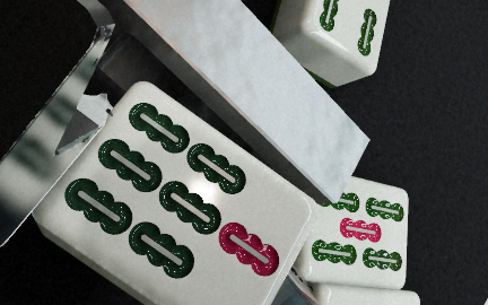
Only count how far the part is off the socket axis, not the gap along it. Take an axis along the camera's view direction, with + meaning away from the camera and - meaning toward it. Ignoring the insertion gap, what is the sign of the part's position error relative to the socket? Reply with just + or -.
-

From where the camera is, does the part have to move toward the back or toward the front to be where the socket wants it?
back

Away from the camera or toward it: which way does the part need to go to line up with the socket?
away

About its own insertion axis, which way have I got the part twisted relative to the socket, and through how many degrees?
Counterclockwise, through 16 degrees.

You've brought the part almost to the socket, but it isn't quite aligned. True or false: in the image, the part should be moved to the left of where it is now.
True

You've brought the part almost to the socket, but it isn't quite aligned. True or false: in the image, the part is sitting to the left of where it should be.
False
